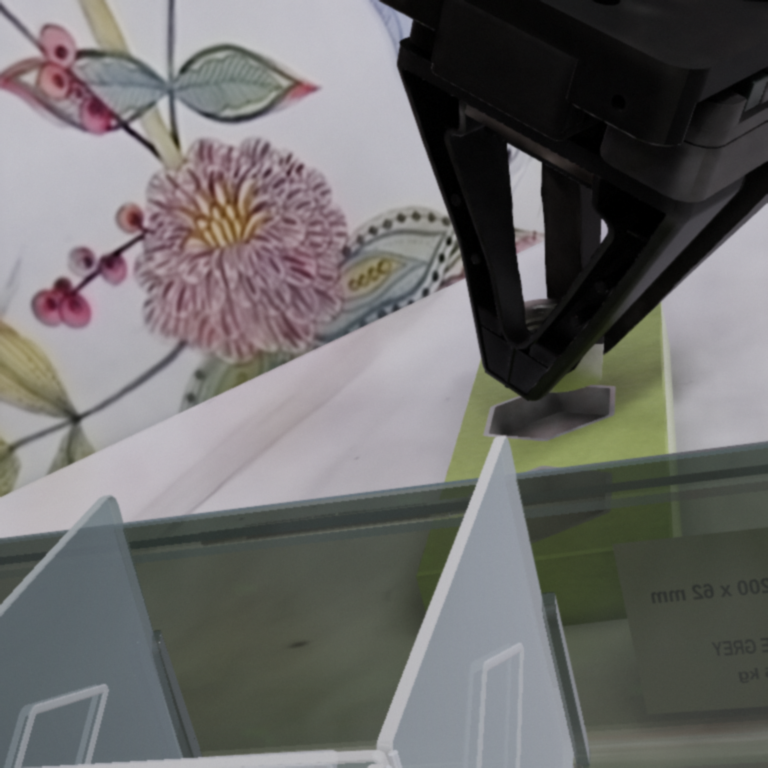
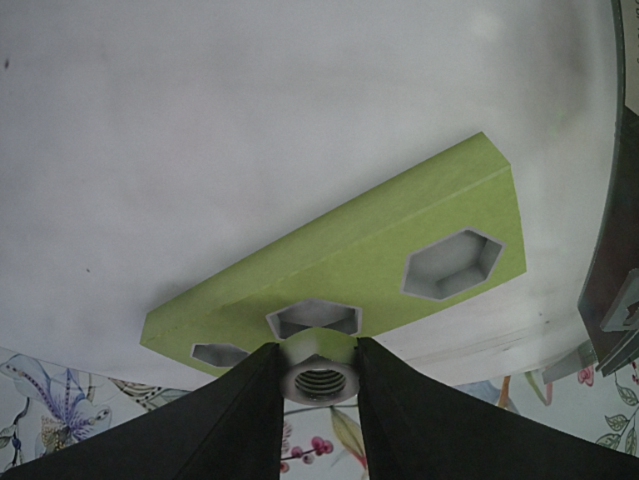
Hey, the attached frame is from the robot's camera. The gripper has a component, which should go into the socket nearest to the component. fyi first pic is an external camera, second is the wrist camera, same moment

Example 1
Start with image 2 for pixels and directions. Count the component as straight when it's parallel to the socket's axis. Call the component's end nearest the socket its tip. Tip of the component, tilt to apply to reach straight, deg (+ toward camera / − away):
16.8°

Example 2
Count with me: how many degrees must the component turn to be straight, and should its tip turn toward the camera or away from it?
16.8 degrees, toward the camera.

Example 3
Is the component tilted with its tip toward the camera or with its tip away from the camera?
It's tilted 16.8° with its tip away from the camera.

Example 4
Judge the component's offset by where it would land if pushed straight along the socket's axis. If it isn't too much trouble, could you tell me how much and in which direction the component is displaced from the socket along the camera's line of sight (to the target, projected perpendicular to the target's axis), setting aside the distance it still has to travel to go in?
3.0 mm toward the camera
